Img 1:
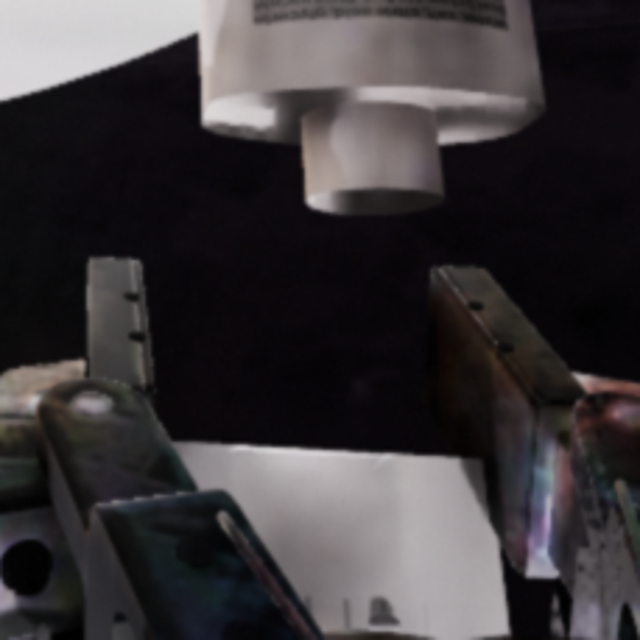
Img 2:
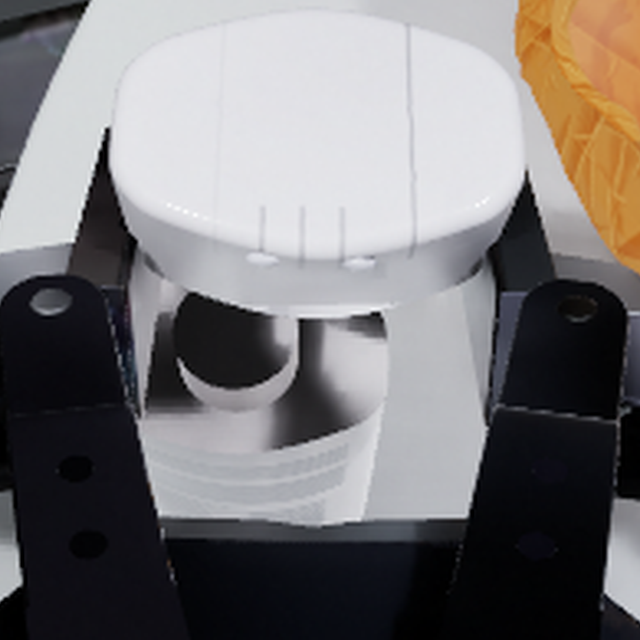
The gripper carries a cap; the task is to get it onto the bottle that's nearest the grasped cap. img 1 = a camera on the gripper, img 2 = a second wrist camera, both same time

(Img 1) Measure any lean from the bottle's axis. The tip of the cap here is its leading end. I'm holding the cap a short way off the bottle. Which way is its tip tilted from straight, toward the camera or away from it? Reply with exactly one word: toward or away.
away
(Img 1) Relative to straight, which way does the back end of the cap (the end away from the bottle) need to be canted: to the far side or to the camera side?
Far side
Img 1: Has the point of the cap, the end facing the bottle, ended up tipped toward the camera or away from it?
Away from it
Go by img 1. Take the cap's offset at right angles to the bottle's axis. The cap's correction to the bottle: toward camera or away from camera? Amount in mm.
Toward camera, 3.4 mm.
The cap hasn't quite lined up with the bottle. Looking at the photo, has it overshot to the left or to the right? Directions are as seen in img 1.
It has overshot to the left.
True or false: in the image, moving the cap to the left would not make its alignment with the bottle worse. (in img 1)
False
